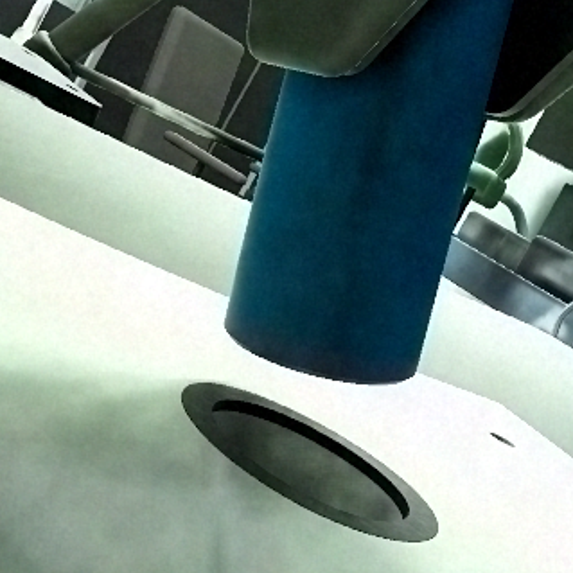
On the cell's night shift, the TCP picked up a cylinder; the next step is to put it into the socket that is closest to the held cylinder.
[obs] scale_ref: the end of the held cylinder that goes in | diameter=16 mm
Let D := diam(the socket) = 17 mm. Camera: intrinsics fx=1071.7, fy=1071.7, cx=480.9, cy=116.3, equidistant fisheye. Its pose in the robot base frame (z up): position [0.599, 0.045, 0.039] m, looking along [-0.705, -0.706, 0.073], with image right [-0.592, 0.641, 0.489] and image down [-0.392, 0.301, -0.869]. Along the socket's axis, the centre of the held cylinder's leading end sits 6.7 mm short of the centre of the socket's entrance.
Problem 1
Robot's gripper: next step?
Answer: Swing the cylinder's back end 14° to the right and 4° further from the camera, pivoting on its bottom. Shift the cylinder 3.6 mm to the right and 5.0 mm nearer to the camera. Then guide it straight in.
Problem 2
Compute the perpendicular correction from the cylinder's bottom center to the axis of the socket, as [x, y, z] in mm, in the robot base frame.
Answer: [1.0, 6.1, 0.0]
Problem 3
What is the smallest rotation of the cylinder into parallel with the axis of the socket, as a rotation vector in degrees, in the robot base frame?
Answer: [-8, -13, 0]
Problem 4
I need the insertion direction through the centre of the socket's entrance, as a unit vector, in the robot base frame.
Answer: [0.00, 0.00, -1.00]
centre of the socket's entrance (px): (311, 459)
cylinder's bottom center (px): (318, 352)
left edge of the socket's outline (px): (213, 403)
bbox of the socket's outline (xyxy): [212, 399, 408, 522]
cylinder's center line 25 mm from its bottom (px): (397, 51)
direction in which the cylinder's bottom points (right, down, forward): [-0.26, 0.97, -0.01]
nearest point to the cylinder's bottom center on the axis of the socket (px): (352, 386)
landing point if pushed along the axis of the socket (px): (279, 421)
